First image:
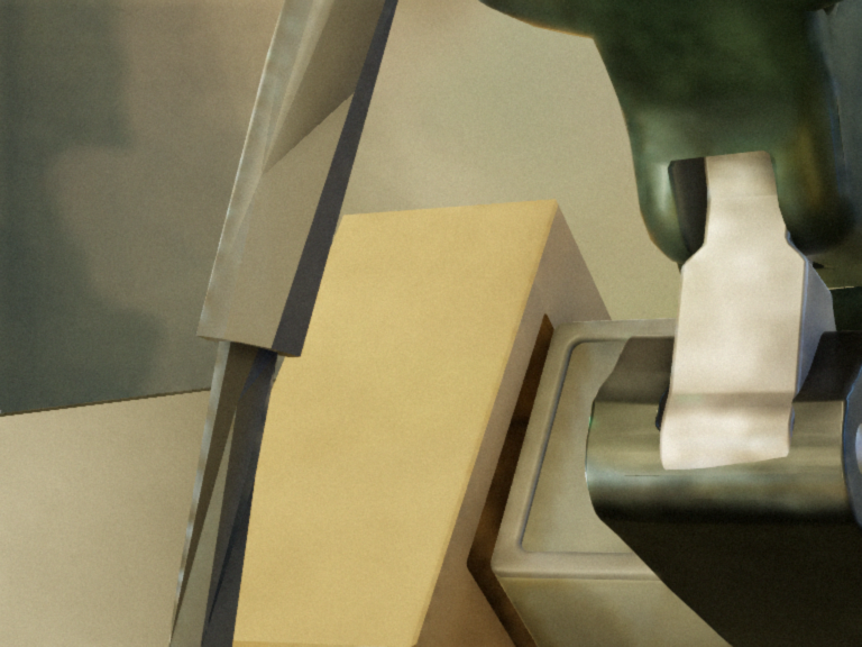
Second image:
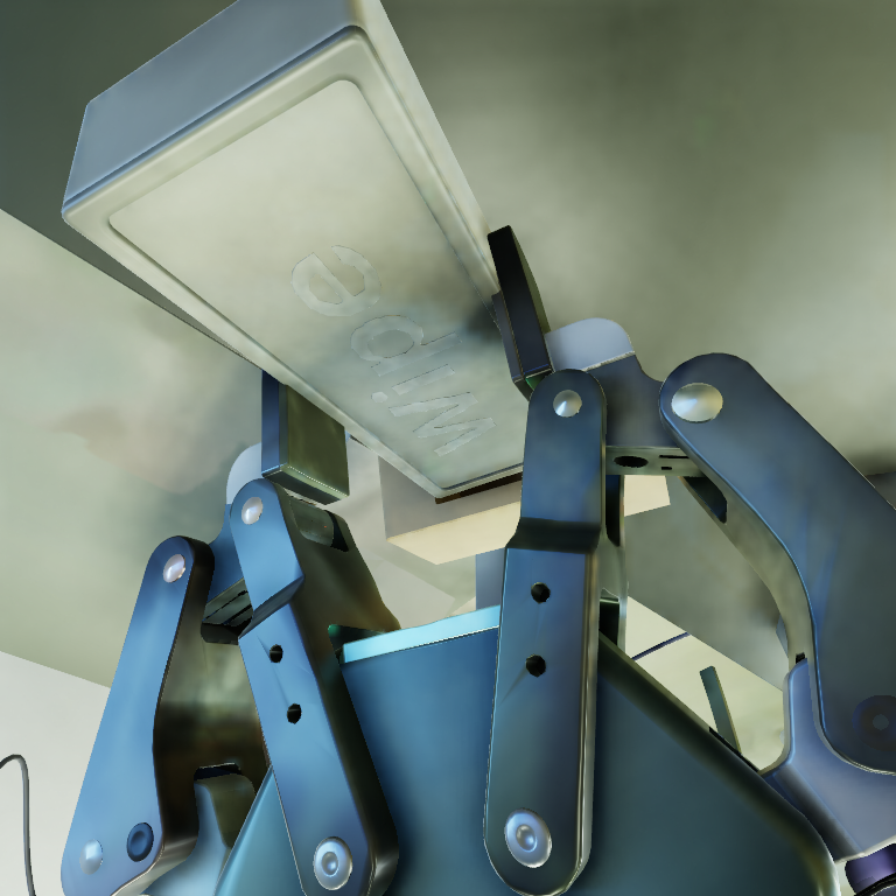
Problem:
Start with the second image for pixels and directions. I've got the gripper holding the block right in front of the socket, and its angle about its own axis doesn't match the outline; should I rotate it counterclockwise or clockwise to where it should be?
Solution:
Rotate it 2° clockwise.
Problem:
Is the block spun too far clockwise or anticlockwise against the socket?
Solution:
anticlockwise
